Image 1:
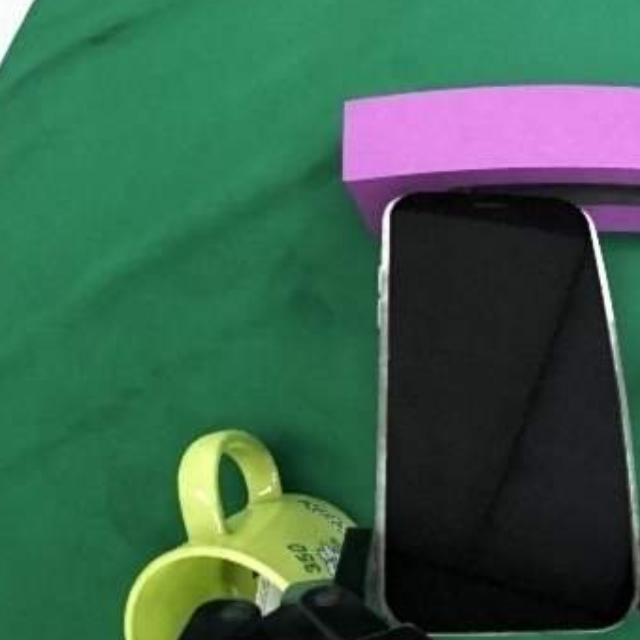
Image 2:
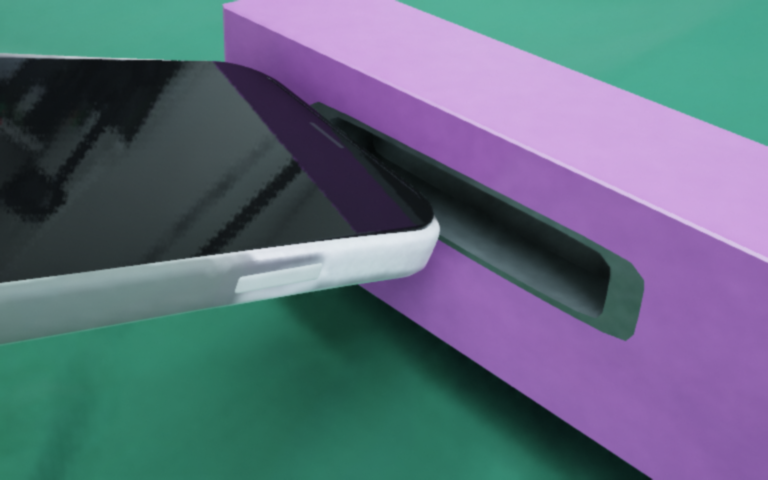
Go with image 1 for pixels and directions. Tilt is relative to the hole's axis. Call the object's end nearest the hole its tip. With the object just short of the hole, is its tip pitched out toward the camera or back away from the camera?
Back away from the camera
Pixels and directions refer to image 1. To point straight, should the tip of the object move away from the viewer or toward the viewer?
toward
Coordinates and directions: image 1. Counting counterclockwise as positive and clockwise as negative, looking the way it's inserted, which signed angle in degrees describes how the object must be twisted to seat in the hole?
9.0°
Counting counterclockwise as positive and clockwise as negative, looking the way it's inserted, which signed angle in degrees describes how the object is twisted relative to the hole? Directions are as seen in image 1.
-9.0°
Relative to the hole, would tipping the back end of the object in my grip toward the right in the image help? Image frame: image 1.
No
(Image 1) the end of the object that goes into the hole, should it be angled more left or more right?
right
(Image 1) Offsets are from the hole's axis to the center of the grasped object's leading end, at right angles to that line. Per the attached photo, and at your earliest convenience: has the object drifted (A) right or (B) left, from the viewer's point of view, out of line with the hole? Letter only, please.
B
